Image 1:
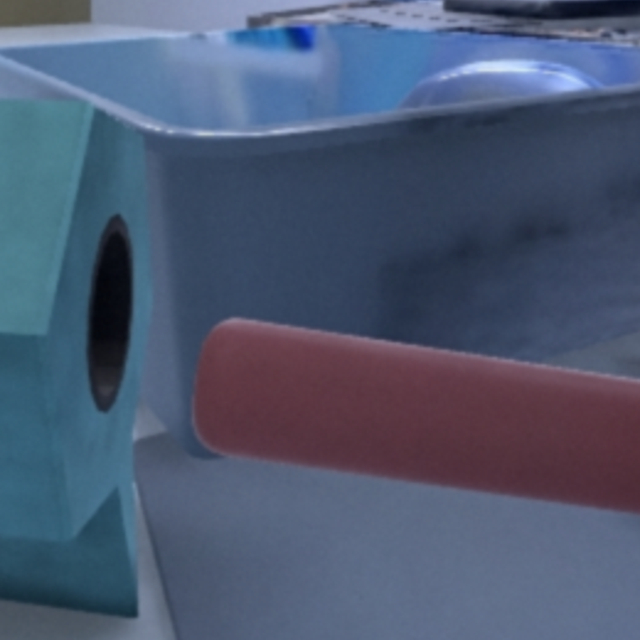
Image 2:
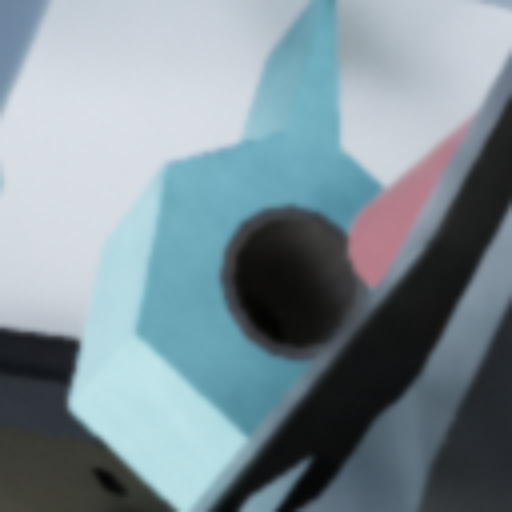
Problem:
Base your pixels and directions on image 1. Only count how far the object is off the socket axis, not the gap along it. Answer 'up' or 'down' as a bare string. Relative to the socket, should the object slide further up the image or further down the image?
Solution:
up

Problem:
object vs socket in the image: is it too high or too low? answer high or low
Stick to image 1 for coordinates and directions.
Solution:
low

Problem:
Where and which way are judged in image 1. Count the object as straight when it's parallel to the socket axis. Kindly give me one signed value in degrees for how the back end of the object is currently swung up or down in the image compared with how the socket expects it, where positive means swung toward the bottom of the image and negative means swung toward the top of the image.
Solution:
+3.9°

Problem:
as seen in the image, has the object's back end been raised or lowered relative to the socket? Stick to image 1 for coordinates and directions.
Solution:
it's been lowered.

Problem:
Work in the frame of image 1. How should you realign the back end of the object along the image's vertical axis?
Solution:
Tilt it up

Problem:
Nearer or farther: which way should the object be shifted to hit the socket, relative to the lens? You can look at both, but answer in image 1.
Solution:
Farther
